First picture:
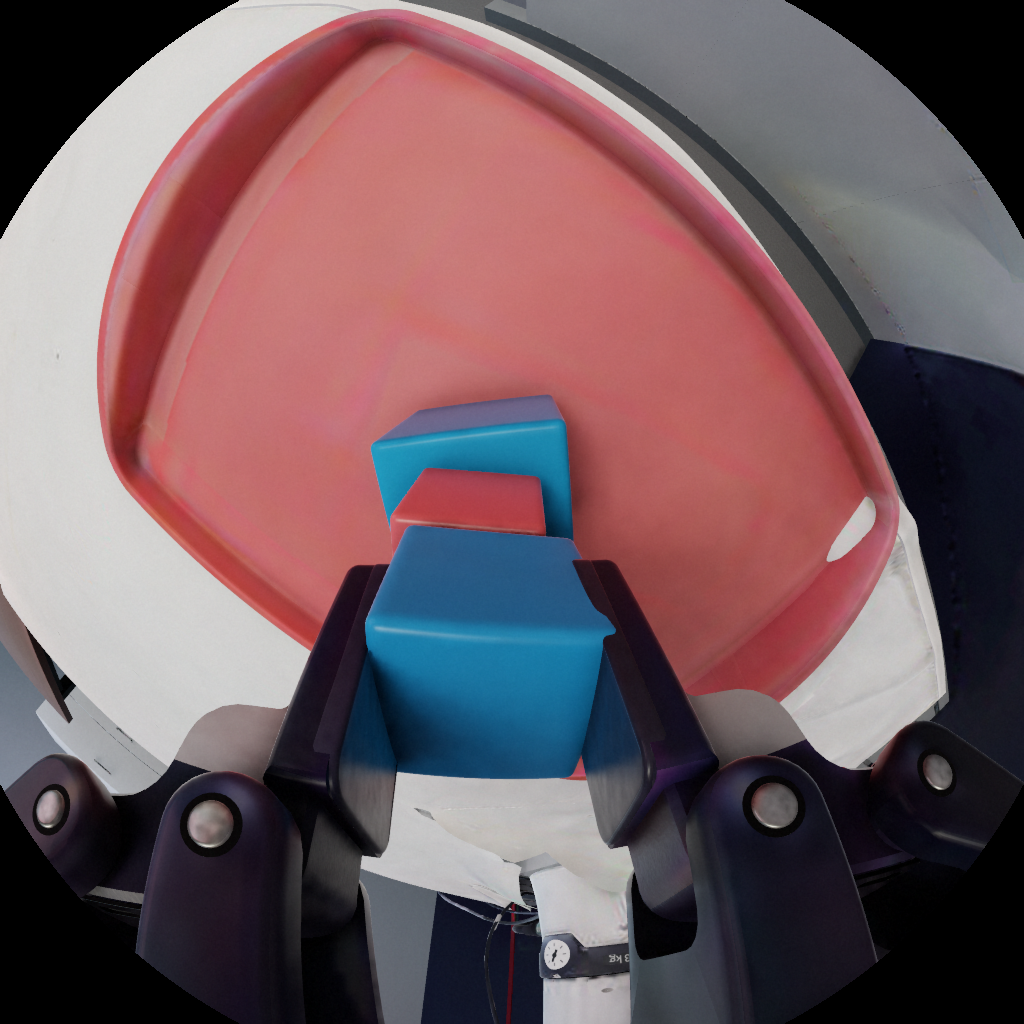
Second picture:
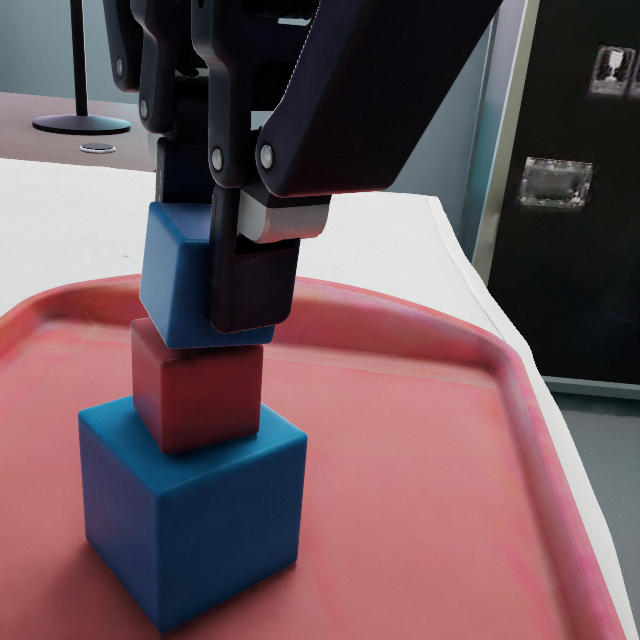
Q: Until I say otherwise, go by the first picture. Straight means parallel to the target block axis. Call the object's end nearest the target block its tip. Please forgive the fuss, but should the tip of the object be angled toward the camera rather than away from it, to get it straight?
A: Yes
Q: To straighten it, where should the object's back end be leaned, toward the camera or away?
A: It should be leaned away from the camera.
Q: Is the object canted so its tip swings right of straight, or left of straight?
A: Left
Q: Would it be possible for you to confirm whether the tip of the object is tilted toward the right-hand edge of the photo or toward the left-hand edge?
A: It is tilted toward the left-hand edge.
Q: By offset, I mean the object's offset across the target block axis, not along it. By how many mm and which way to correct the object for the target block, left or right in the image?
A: 4.1 mm left
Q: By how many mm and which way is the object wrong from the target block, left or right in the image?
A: 4.1 mm right
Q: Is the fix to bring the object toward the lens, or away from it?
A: Away from the lens, 1.1 mm.
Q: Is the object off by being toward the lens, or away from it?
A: Toward the lens, 1.1 mm.
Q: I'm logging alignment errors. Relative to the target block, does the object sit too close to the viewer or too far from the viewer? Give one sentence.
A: It sits too close to the viewer.
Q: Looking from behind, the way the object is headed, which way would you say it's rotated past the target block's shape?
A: Clockwise.
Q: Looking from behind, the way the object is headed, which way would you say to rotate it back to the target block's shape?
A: Counterclockwise.
